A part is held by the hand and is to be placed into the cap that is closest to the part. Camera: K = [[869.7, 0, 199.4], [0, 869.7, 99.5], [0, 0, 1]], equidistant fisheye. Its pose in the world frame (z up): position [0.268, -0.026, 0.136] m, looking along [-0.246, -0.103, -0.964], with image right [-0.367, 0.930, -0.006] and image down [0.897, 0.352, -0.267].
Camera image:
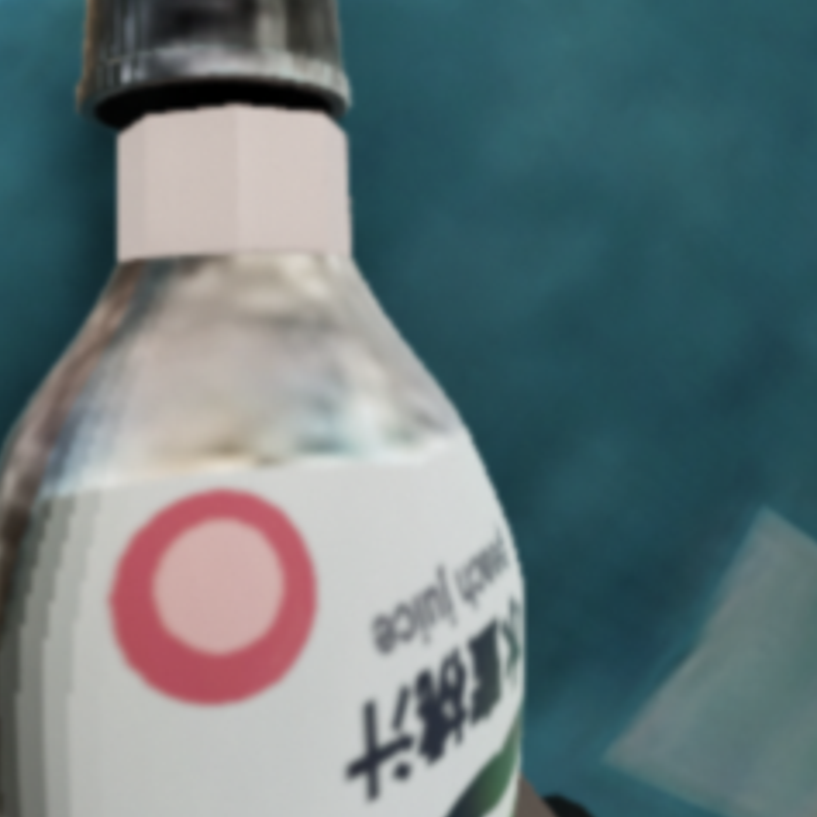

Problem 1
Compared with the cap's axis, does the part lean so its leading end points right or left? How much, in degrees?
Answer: 0 degrees

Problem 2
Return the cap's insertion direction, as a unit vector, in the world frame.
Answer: [-0.93, -0.38, 0.00]

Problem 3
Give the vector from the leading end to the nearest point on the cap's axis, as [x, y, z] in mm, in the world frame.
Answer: [0.9, -2.1, 0.8]

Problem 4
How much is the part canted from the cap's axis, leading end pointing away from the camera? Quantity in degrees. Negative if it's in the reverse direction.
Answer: 0

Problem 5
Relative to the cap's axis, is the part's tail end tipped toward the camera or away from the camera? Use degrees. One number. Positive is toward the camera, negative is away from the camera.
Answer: 0

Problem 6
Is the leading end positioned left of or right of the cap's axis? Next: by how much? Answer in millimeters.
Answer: 2 mm right

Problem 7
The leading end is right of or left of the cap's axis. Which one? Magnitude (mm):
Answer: 2 mm right

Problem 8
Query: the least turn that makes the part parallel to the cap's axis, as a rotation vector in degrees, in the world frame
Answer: [0, 0, 0]

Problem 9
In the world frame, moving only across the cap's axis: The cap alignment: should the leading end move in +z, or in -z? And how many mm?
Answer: 1 mm +z
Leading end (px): (232, 134)
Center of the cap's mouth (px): (213, 113)
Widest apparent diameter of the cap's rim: 240 px
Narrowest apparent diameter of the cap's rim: 61 px
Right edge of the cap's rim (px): (333, 111)
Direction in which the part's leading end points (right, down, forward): [-0.01, -0.96, 0.27]
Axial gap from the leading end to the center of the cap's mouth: 2 mm
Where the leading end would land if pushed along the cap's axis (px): (231, 115)
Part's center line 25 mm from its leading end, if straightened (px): (235, 339)
